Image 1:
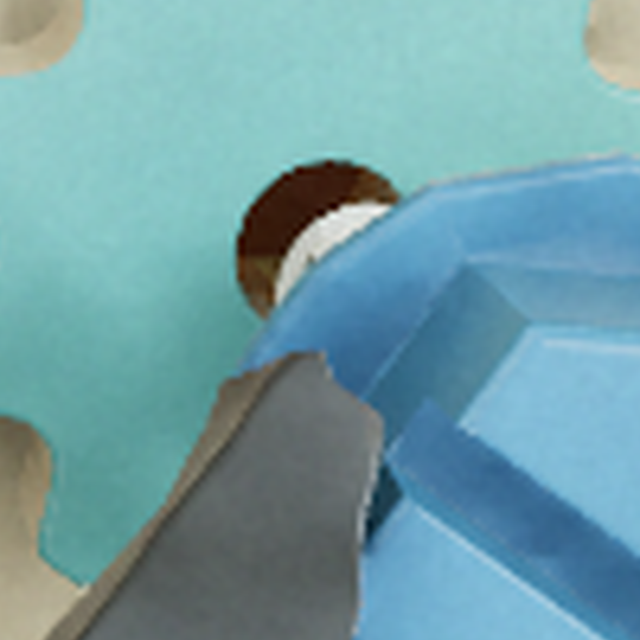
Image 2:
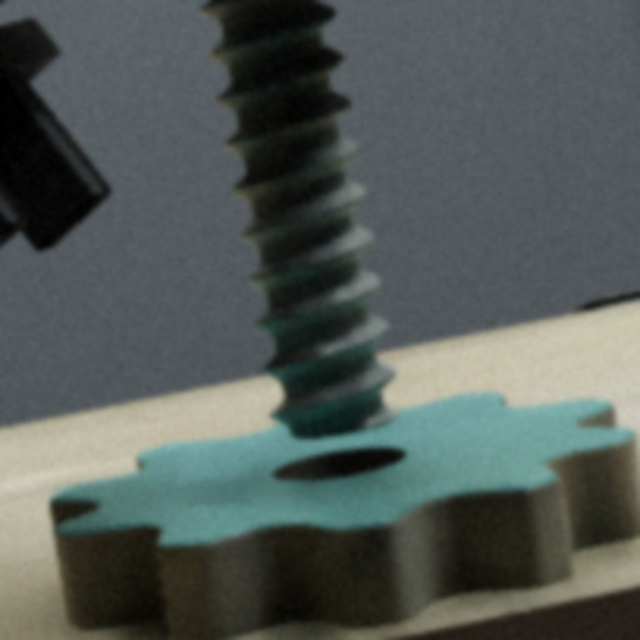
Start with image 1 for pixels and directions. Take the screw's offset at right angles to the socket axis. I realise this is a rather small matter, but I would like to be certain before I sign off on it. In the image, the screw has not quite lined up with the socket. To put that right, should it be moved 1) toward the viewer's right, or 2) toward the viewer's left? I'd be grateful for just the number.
2
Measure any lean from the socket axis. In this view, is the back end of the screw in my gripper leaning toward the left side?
Yes
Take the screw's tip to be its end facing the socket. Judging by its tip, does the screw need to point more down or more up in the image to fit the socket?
up
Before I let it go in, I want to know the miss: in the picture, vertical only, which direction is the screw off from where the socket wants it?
Down
